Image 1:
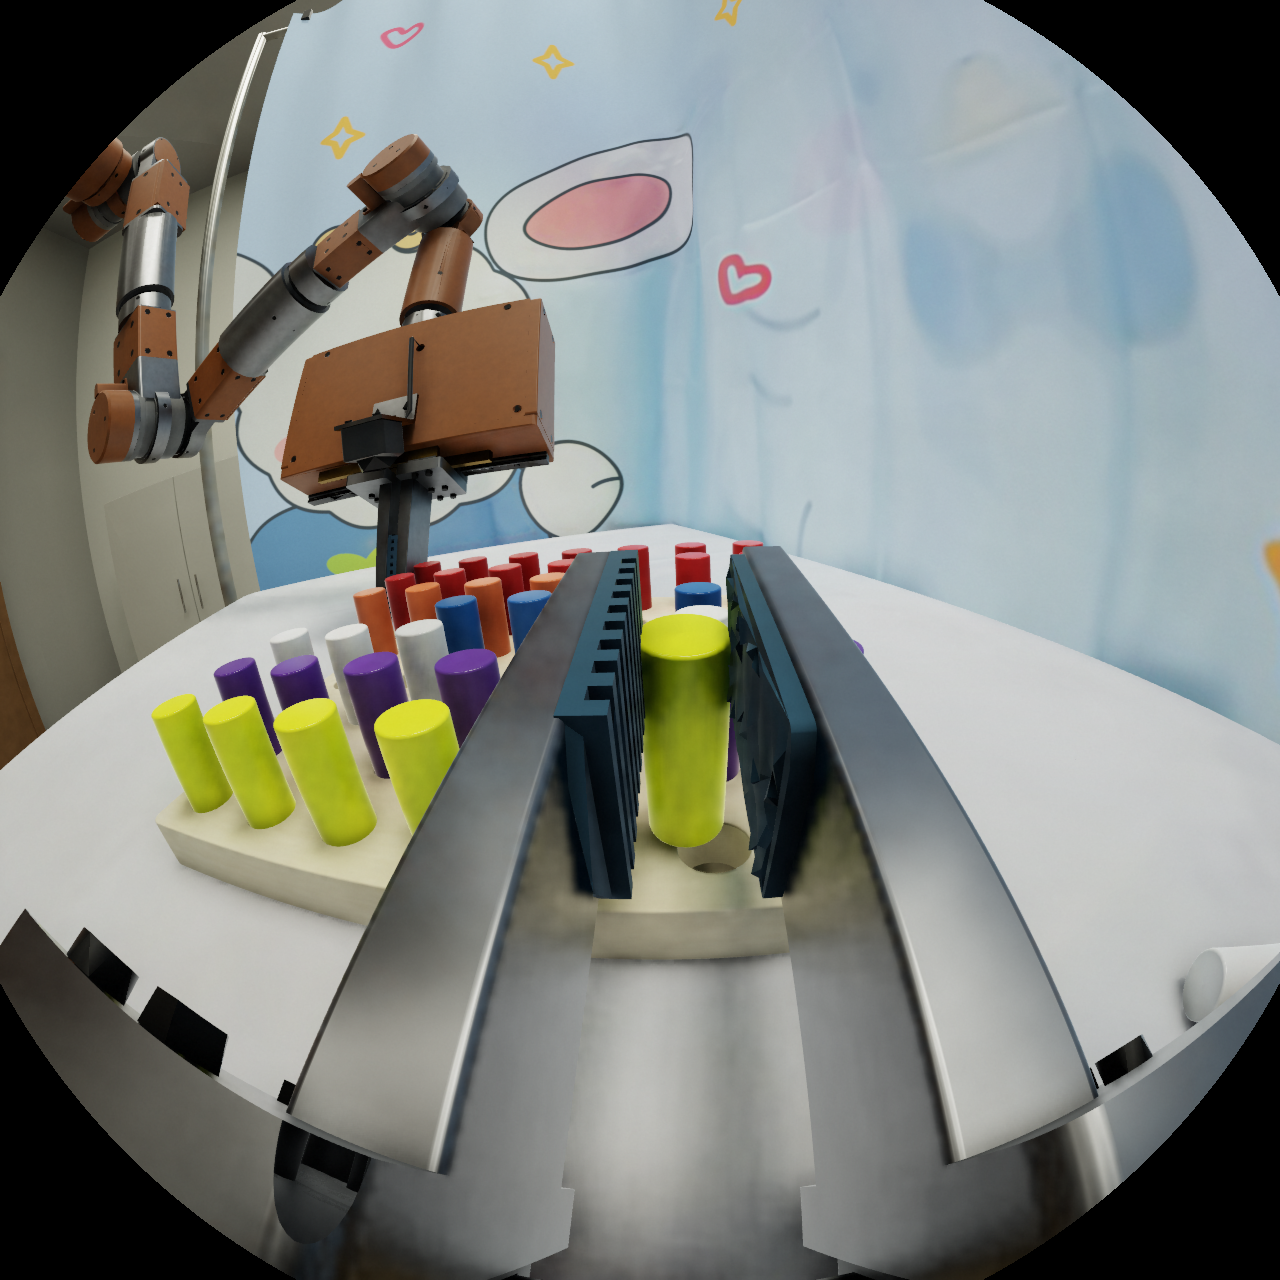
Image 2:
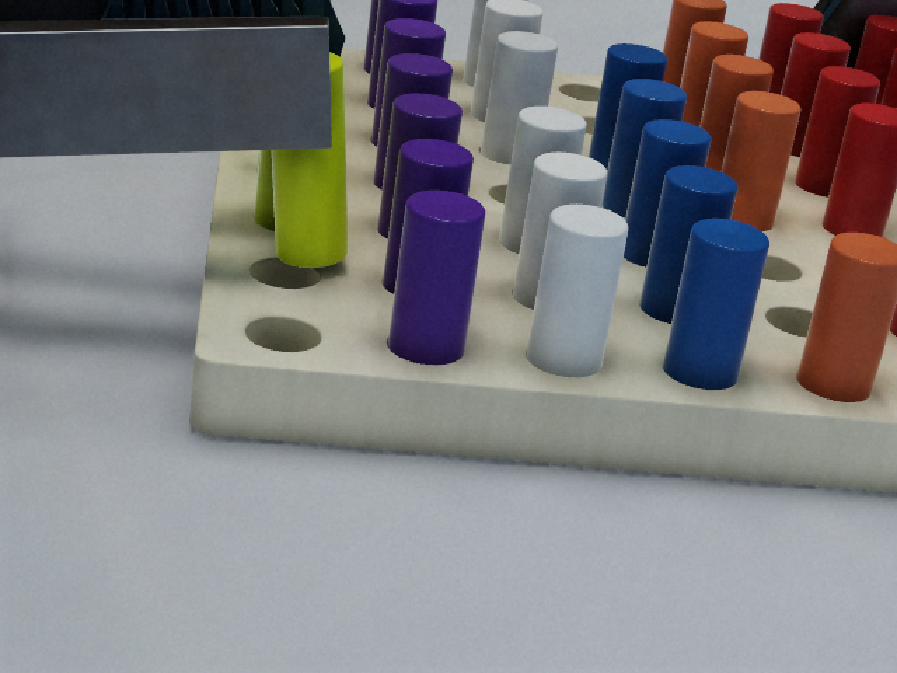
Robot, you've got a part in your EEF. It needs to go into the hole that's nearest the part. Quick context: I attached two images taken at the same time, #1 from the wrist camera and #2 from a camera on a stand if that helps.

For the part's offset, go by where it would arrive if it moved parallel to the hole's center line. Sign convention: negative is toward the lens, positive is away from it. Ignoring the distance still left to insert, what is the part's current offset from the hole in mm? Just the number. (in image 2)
5.3
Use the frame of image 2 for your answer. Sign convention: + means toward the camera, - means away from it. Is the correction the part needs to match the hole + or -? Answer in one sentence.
The correction is +.
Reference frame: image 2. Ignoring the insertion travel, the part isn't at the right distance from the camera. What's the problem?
It's too far from the camera.
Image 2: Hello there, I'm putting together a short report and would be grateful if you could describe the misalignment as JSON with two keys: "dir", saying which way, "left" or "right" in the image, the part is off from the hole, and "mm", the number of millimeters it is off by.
{"dir": "right", "mm": 4.9}
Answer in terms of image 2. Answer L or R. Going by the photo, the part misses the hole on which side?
R
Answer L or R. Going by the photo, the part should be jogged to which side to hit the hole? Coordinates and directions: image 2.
L
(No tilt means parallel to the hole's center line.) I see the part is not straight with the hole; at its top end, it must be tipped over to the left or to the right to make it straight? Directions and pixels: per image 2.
It must be tipped to the right.
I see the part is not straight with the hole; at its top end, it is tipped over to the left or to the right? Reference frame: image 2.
It is tipped to the left.
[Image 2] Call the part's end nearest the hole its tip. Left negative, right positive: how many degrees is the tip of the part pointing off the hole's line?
7°
